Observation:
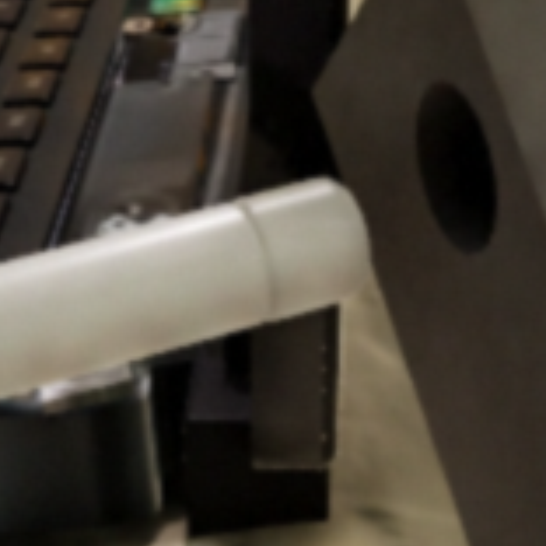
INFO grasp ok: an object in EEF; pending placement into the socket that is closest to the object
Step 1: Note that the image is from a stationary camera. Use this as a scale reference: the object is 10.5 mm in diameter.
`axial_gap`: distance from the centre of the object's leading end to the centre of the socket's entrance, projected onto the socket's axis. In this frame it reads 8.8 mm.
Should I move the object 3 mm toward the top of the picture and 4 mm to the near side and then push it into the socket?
Yes. It's already straight, so go ahead.
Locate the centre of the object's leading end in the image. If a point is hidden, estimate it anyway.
[351, 233]
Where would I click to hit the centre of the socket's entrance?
[454, 169]
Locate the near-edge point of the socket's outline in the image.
[491, 159]
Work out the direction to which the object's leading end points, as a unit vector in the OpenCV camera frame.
[0.92, -0.28, 0.28]
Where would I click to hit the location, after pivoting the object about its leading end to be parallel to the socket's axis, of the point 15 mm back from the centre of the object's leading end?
[184, 274]
